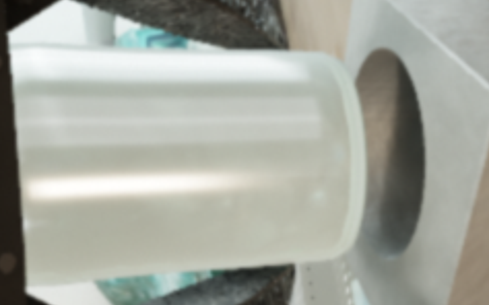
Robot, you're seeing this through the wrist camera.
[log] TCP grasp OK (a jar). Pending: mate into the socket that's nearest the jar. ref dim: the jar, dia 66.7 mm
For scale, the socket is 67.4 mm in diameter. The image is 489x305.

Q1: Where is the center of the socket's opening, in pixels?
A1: (380, 154)
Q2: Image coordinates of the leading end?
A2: (344, 156)
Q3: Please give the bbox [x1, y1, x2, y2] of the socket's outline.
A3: [347, 48, 425, 259]
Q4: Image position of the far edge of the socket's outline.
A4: (347, 155)
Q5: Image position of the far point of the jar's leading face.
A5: (324, 157)
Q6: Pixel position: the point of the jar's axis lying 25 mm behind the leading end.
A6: (264, 158)
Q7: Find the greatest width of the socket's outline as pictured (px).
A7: 212
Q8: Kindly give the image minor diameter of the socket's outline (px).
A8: 78
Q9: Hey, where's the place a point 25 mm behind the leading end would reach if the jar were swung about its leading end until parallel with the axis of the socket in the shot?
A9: (265, 158)
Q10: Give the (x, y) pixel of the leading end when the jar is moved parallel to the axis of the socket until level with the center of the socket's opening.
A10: (369, 155)
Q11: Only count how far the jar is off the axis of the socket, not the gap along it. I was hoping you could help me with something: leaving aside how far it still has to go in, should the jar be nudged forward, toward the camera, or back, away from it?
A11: forward
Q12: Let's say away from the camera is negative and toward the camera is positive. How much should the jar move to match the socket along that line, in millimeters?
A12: +10.2 mm
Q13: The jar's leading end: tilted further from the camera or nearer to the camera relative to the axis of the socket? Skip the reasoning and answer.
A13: Nearer
